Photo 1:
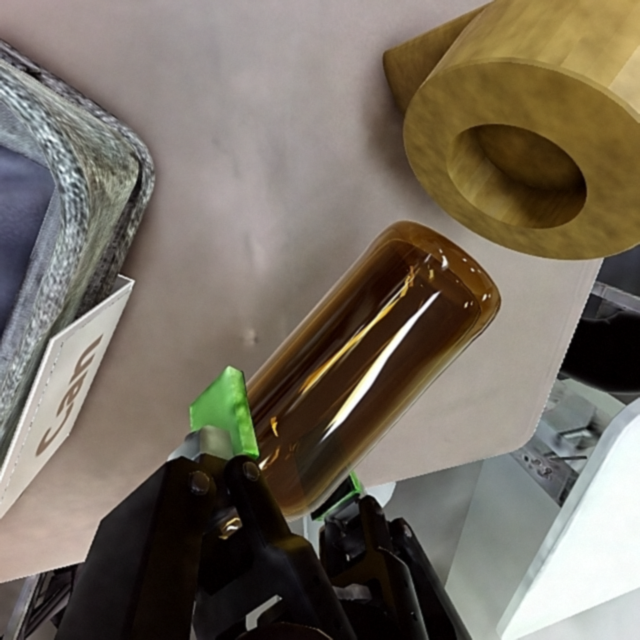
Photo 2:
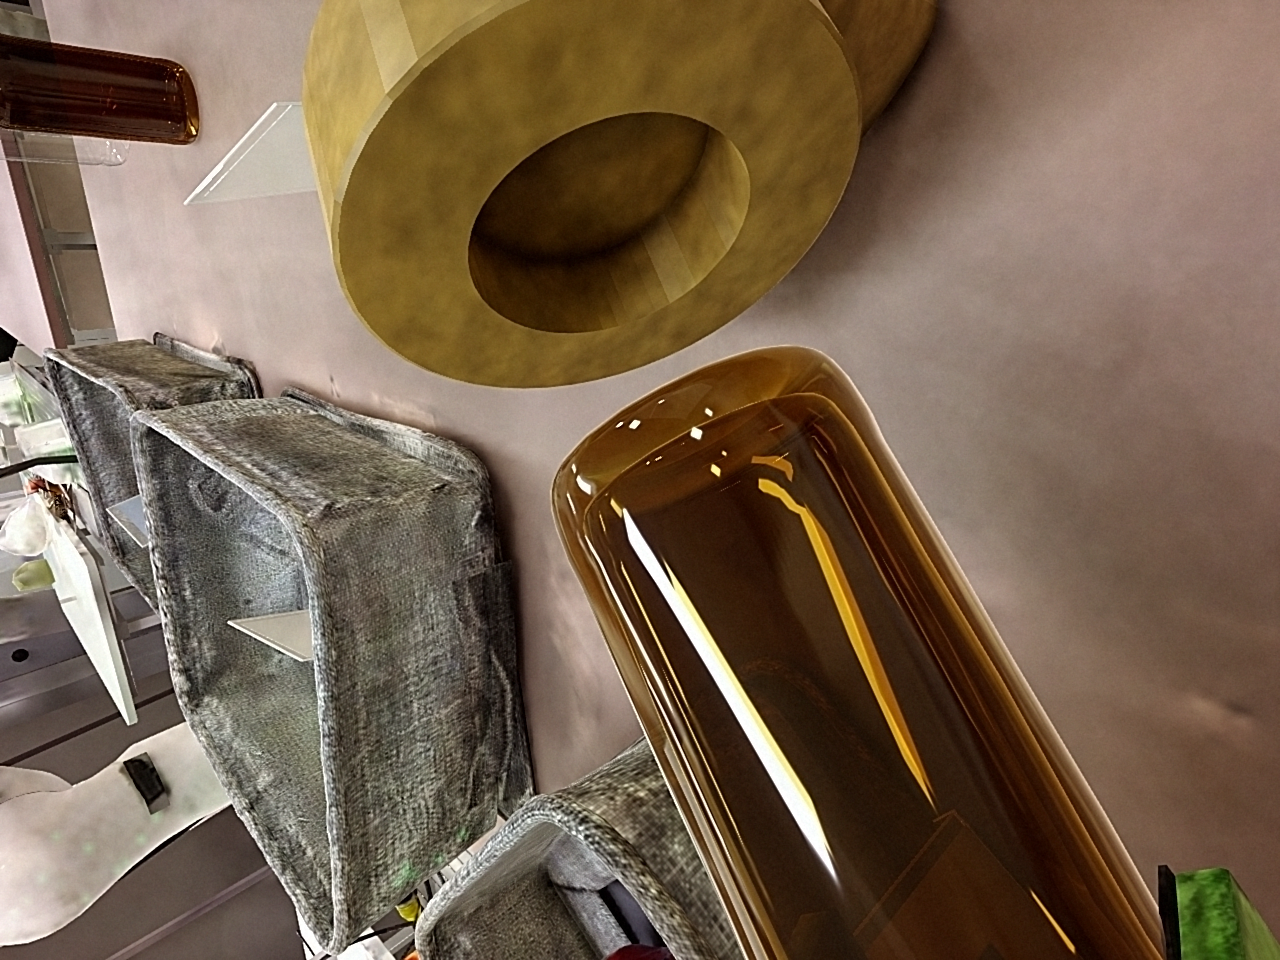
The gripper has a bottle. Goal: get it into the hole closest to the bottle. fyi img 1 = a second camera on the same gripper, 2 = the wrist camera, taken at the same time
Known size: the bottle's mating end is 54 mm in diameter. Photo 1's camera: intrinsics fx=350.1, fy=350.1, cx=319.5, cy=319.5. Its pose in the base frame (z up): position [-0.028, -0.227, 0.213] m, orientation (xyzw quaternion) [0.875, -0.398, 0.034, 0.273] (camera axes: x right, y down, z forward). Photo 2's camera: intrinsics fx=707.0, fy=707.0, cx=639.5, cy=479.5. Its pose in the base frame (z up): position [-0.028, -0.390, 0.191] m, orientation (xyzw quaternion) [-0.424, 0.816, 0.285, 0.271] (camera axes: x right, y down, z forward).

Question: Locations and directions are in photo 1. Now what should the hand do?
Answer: Swing the bottle's rear end 6.3 deg right and 5.1 deg towards the camera, pivoting on its leading end. Move the bottle 0.7 mm away from the camera. Then push it straight in.
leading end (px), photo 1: [448, 261]
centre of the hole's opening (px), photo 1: [508, 182]
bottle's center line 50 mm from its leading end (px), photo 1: [360, 357]
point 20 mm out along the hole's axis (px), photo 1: [478, 222]
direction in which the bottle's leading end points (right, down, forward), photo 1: [0.67, -0.74, -0.07]
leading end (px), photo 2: [683, 424]
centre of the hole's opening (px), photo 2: [613, 242]
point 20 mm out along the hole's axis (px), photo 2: [648, 327]
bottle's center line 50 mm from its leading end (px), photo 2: [827, 707]
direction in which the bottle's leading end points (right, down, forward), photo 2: [-0.42, -0.87, 0.25]
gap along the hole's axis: 39.7 mm
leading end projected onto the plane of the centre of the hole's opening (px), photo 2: [610, 244]
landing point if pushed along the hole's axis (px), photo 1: [507, 180]
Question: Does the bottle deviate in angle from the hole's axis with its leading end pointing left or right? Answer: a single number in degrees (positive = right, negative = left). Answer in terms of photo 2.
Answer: -4.4
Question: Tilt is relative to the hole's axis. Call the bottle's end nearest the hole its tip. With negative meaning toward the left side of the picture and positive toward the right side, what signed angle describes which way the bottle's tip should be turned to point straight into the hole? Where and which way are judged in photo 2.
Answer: +4.4°
